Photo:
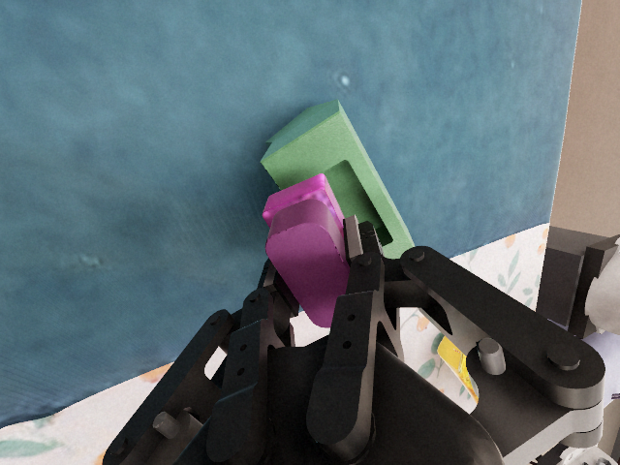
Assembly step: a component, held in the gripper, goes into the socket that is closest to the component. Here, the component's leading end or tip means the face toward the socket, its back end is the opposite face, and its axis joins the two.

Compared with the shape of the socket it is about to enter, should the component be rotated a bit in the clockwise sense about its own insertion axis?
No
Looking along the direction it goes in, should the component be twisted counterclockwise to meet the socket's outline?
Yes.
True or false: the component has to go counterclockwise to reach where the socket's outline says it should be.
True.
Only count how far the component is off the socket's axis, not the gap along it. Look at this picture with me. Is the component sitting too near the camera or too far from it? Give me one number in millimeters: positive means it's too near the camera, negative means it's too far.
+3.8 mm
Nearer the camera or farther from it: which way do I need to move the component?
Farther from it.
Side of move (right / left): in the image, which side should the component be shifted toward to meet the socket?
Right
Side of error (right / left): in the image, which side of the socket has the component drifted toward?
Left
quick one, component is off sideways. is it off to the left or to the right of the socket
to the left
